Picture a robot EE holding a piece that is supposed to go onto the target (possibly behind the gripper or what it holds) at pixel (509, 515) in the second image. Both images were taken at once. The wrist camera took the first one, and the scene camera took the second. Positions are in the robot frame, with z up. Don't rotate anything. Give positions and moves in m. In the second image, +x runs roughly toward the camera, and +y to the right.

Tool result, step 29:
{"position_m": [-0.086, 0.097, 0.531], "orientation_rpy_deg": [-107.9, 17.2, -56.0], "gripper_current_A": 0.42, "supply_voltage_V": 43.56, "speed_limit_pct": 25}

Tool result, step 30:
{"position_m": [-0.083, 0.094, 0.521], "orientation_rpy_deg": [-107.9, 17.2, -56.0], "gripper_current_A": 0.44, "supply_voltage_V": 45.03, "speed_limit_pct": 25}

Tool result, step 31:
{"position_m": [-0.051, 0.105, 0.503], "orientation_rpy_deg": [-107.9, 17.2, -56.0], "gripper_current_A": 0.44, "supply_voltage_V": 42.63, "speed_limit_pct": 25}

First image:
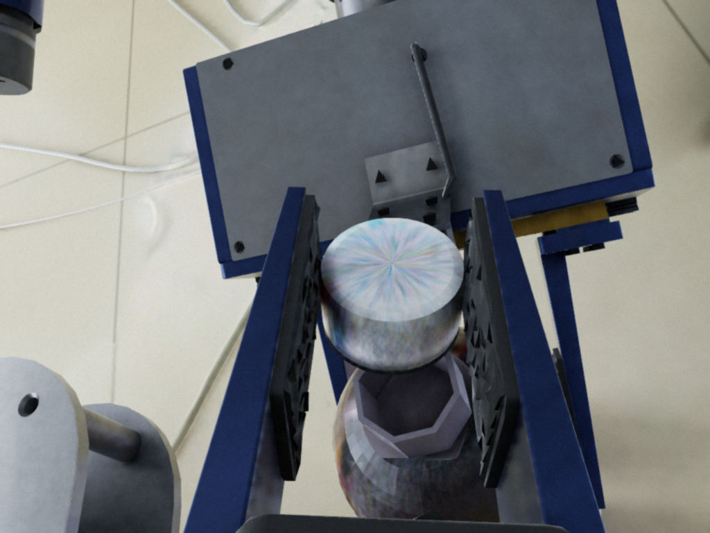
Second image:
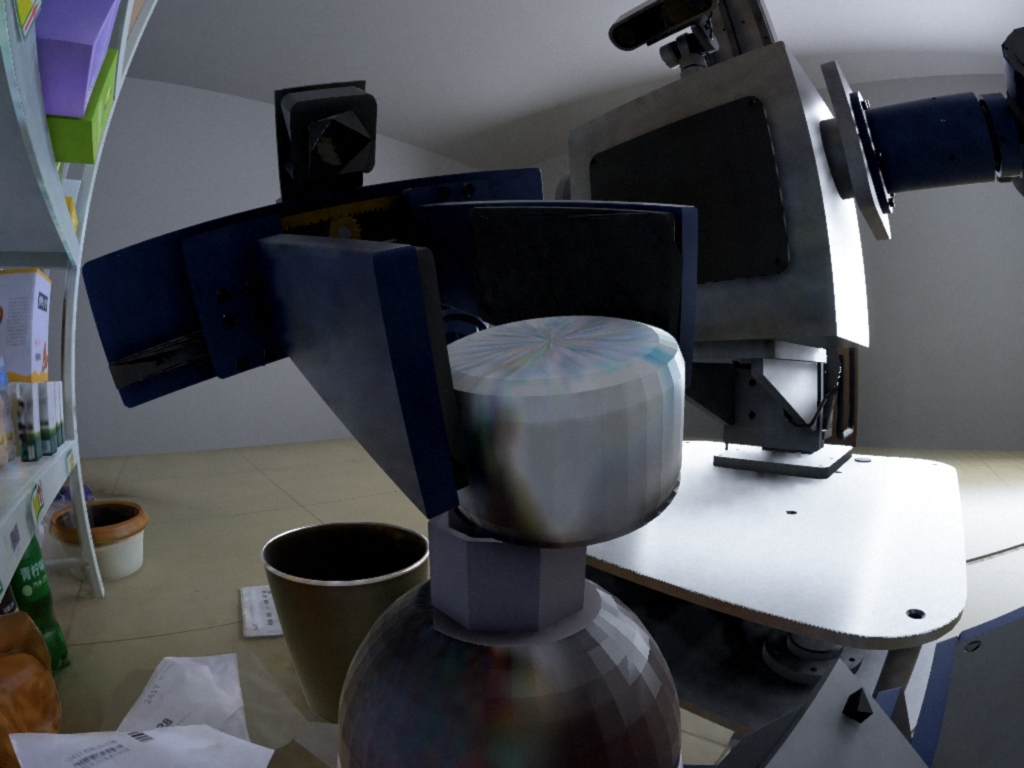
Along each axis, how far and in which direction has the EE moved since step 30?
[0.032, 0.011, -0.018]

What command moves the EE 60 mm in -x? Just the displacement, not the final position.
[-0.060, 0.000, 0.000]

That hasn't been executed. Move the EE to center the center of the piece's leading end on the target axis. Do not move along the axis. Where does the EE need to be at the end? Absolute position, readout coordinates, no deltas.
[-0.062, 0.097, 0.503]

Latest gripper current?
0.44 A
